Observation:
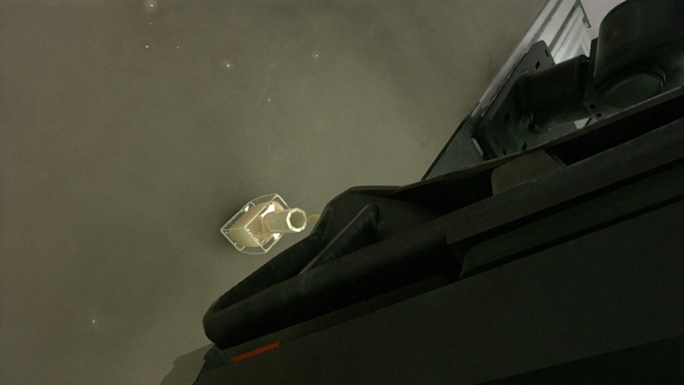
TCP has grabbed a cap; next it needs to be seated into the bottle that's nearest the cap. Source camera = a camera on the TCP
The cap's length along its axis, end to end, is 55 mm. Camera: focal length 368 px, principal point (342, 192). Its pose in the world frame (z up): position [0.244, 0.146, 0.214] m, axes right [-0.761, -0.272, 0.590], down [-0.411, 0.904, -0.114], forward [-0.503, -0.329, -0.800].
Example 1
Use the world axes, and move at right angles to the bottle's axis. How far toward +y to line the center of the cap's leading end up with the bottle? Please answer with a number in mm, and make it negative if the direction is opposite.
+2.7
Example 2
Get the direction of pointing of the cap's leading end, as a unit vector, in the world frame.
[-0.01, -0.11, -0.99]
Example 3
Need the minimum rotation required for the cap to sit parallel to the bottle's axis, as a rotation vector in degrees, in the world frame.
[6, -1, 0]
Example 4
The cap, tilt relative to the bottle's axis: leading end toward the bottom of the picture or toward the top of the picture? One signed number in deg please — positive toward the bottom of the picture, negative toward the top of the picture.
-5
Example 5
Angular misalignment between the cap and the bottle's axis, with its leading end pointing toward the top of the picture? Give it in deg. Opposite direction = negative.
+5
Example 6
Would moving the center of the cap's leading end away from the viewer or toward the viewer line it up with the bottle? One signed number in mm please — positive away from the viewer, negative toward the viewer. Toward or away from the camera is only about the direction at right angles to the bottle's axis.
-5.9
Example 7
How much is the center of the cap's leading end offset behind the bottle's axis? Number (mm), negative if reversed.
+5.9
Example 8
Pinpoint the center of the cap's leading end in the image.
(310, 218)
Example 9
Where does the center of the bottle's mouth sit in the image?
(297, 219)
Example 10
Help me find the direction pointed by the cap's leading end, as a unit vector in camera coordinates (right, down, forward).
[-0.55, 0.02, 0.84]
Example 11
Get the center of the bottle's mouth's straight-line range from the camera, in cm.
17.2 cm
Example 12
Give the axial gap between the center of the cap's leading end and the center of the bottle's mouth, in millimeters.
2.0 mm
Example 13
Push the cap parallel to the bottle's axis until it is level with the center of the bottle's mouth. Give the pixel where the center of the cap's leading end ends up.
(308, 218)
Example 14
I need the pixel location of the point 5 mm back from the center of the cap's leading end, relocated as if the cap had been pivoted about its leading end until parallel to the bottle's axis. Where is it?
(315, 217)
